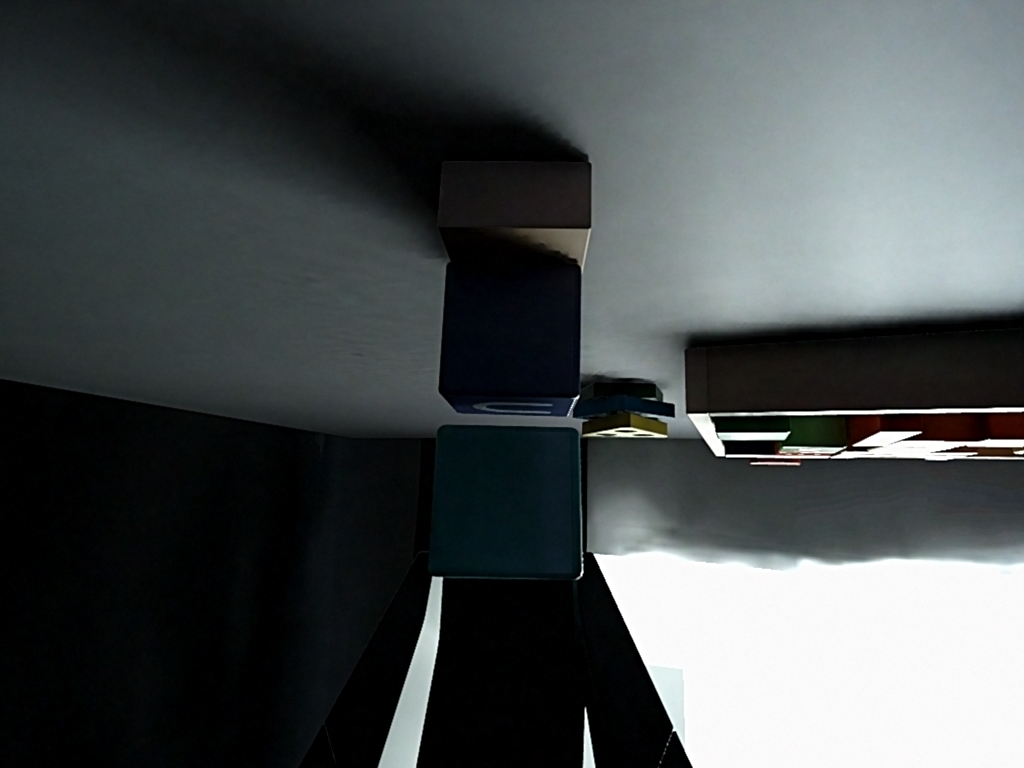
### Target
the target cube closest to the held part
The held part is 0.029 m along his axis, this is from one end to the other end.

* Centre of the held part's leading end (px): (507, 440)
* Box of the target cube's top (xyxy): [435, 394, 581, 417]
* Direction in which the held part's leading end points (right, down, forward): [0.02, -0.95, 0.32]
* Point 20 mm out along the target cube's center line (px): (507, 496)
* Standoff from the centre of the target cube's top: 7 mm
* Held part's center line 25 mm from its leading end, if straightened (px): (503, 555)
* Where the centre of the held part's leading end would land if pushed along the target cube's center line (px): (509, 407)
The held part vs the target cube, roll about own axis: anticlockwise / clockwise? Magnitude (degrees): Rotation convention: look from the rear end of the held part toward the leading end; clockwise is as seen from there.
Clockwise, 3°
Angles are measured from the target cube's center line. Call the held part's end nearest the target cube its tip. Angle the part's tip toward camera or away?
toward
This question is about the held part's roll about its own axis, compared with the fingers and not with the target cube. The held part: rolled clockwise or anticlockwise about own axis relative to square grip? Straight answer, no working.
Clockwise
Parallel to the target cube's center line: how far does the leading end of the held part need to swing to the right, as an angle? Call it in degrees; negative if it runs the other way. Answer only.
1
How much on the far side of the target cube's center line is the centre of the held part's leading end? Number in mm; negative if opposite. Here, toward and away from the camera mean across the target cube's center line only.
0
